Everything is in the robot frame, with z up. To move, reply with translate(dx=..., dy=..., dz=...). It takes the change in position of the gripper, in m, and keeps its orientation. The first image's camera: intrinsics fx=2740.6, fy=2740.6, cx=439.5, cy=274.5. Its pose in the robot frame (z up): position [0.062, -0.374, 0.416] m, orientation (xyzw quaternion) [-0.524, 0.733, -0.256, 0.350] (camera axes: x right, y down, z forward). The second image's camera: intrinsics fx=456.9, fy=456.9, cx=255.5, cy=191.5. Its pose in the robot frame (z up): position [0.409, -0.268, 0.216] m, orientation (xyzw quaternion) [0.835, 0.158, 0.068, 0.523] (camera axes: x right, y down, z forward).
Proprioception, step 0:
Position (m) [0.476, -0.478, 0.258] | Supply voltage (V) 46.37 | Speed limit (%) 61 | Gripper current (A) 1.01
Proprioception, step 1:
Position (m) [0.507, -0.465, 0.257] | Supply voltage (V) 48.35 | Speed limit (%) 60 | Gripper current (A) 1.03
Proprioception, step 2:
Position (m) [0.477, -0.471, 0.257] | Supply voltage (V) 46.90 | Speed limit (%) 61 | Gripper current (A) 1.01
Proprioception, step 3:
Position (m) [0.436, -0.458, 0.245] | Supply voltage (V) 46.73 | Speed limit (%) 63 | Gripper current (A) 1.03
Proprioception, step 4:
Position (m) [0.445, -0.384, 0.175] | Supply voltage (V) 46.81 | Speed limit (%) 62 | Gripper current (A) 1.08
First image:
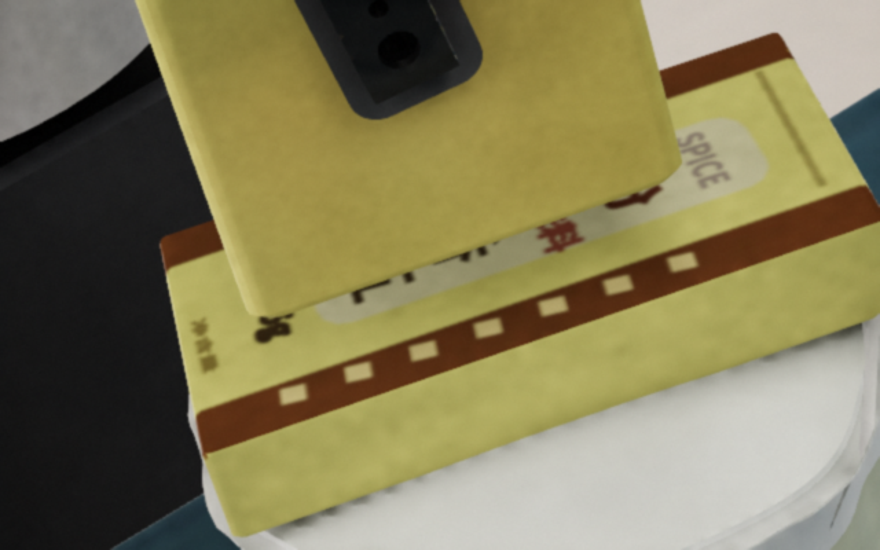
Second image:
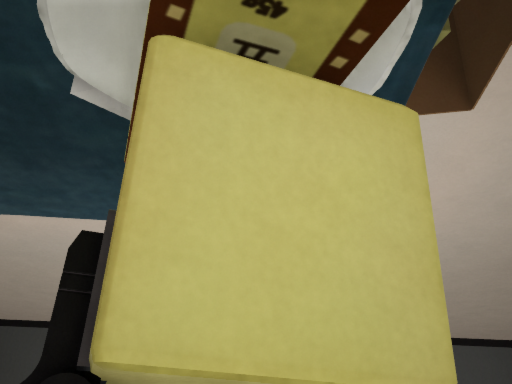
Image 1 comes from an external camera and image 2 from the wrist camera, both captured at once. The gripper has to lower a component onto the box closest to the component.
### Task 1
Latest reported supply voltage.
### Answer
46.81 V

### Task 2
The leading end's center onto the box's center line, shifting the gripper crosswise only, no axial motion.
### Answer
translate(dx=-0.007, dy=-0.008, dz=0.000)

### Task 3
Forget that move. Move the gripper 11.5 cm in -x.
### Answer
translate(dx=-0.115, dy=0.000, dz=0.000)
